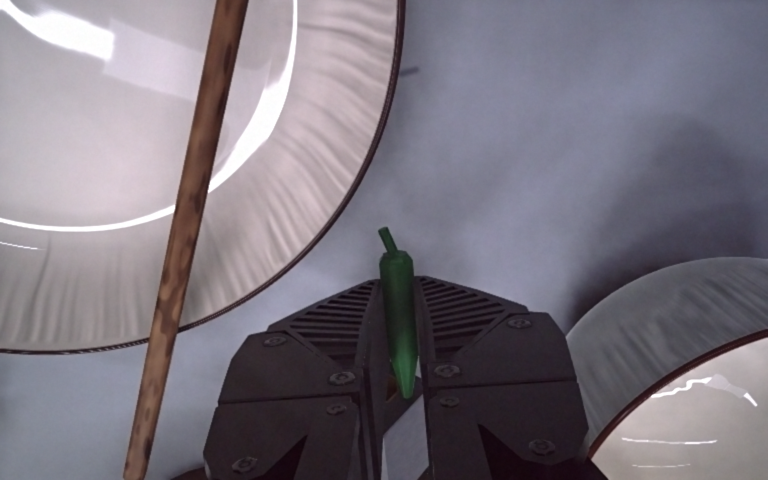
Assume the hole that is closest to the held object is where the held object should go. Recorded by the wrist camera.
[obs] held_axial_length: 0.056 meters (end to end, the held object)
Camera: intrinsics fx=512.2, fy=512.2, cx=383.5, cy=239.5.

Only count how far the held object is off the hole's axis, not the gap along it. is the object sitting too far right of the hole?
yes
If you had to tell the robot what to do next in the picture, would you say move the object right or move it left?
I'd say move it left.
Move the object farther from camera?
Yes
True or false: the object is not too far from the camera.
True
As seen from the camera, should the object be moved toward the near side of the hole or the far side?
far
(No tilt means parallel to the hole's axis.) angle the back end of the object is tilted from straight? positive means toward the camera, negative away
-15°
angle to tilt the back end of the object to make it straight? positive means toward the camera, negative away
+15°
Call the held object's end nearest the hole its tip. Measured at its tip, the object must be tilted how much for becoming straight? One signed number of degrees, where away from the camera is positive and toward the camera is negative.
+15°
